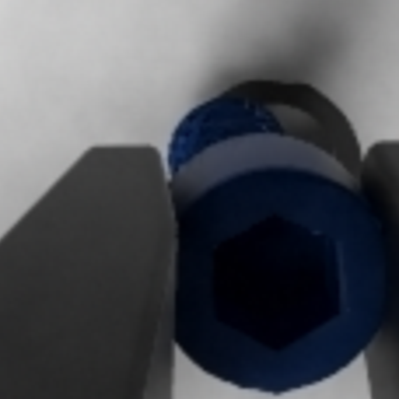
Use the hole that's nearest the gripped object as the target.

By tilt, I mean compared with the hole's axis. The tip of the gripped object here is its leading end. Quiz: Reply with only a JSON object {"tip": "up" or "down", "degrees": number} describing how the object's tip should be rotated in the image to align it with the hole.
{"tip": "down", "degrees": 5}
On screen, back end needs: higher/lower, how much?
Higher, 5°
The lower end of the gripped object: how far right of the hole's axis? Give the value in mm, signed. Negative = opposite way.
-3
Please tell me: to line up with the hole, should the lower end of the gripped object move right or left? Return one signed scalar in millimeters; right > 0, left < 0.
+3
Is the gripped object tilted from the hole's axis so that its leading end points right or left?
Left
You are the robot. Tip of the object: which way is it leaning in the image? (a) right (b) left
b
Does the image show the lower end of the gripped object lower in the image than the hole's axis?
No
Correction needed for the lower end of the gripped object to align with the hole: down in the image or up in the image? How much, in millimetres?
Down, 1 mm
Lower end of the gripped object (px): [227, 153]
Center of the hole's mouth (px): [272, 166]
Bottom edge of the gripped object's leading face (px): [226, 212]
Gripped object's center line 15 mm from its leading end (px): [250, 215]
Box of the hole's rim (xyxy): [208, 103, 336, 228]
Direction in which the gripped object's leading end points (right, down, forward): [0.00, -0.22, 0.97]
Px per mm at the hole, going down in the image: 14.2
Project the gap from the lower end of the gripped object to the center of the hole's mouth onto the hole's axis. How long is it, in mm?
Unclear when looking along the axis: roughly 0 to 13 mm. A side view would help.
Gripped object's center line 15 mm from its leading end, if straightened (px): [223, 191]
